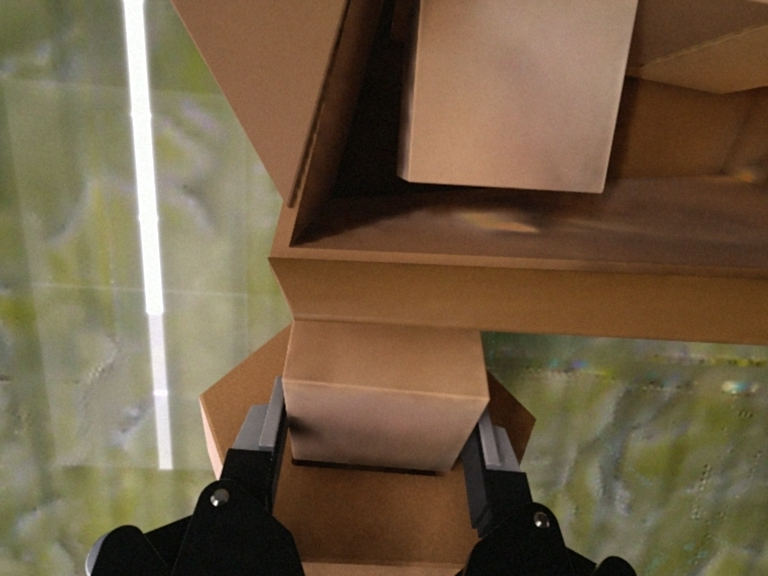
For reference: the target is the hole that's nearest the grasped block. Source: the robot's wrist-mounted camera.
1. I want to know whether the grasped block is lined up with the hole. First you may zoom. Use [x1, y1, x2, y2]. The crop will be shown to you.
[220, 286, 510, 576]
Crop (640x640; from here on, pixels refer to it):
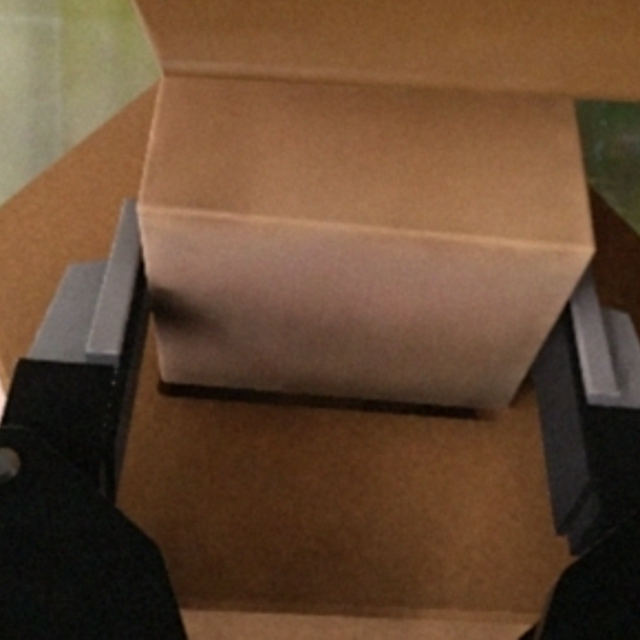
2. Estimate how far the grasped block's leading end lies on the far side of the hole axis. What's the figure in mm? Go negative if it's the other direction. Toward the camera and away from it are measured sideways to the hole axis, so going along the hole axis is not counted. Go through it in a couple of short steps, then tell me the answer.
Leading end at (341, 236), hole at (336, 266)
Gap along the axis ≈ 8.5 mm
Pushed straight in, it lands at (337, 267)
Its miss has a component of 0.5 px closer to the camera
Scale that way ≈ 4.16 px/mm
Offset = 0.5 / 4.16 = 0.1 mm
Answer: -0.1
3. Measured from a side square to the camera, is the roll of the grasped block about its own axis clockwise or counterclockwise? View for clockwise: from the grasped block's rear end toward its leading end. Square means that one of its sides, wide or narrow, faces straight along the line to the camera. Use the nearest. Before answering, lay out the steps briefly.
Across its leading end, its midline runs from (184, 225) to (495, 247)
Square to the camera, that would run from (189, 204) to (495, 269)
So it's rolled about 9° counterclockwise
Answer: Counterclockwise
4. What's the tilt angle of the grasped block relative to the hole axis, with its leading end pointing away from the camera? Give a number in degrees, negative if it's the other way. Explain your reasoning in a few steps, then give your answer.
If it were straight, the grasped block would be seen about 42° from end-on
It's seen about 27° from end-on
Its rear end leans 42 - 27 = 15° closer to the camera, so its leading end points farther from the camera
Answer: 15
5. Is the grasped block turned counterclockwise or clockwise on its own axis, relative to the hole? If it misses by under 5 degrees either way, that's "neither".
neither
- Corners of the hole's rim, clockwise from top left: (199, 144), (473, 165), (510, 422), (154, 401)
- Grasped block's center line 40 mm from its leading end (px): (366, 116)
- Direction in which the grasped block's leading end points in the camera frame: [-0.11, 0.63, 0.77]
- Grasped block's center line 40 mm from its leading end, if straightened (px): (367, 66)
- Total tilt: 15 degrees
